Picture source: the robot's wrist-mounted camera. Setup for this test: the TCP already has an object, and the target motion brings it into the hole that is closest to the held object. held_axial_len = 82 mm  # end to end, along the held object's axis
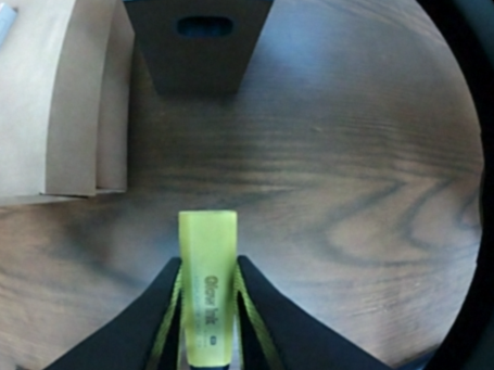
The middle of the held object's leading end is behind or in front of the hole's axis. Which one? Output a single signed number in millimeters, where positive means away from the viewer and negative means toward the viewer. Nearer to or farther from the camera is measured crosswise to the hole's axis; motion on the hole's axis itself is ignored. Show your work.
Leading end at (207, 212), hole at (205, 26)
Gap along the axis ≈ 85.7 mm
Pushed straight in, it lands at (204, 36)
Its miss has a component of 9.9 px away from the viewer
Scale that way ≈ 1.22 px/mm
Offset = 9.9 / 1.22 = 8.1 mm
=> 8.1

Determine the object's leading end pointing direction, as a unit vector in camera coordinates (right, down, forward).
[-0.01, -1.00, -0.04]

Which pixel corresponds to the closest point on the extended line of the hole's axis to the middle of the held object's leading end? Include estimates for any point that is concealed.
(208, 213)
